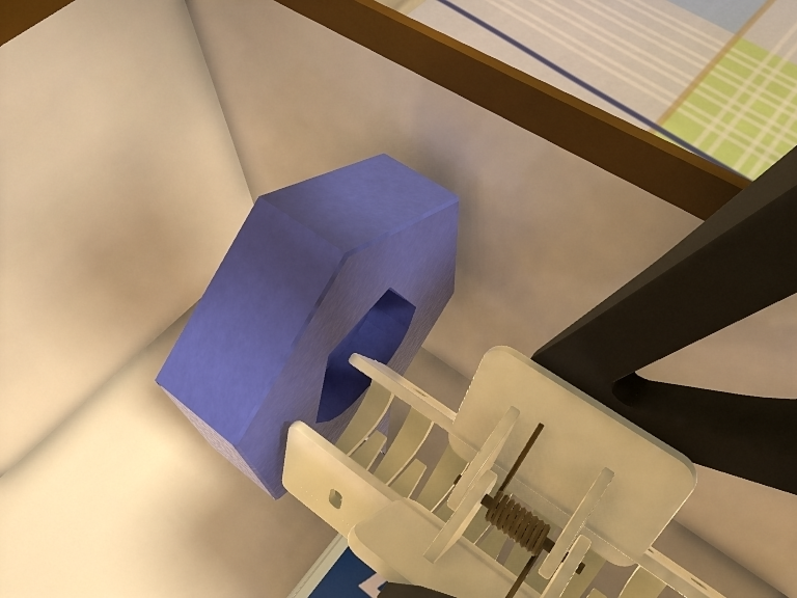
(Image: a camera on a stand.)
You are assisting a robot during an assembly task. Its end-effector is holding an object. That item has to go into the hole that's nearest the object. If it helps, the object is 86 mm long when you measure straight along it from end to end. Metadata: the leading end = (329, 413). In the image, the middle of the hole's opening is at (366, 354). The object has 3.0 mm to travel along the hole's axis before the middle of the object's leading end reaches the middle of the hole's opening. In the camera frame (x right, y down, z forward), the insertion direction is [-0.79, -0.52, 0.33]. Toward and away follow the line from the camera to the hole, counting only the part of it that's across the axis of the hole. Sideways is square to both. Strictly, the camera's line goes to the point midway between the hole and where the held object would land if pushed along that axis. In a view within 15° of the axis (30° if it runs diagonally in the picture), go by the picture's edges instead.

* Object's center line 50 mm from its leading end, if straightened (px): (536, 571)
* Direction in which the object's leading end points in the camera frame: [-0.79, -0.50, 0.34]
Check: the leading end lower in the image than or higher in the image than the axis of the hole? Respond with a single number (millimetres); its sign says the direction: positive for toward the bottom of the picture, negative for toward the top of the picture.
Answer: 15
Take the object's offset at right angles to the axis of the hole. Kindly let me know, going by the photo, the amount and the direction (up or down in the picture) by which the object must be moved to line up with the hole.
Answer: Up, 15 mm
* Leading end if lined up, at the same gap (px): (377, 361)
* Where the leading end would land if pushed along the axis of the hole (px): (318, 405)
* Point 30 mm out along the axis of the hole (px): (480, 434)
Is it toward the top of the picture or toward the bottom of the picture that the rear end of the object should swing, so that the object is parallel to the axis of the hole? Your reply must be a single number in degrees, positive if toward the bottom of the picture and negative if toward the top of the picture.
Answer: 1
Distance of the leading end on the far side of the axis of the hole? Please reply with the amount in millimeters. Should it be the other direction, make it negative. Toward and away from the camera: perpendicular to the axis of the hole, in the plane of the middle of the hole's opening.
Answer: -5
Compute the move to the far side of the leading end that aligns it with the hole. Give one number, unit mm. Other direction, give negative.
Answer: 5
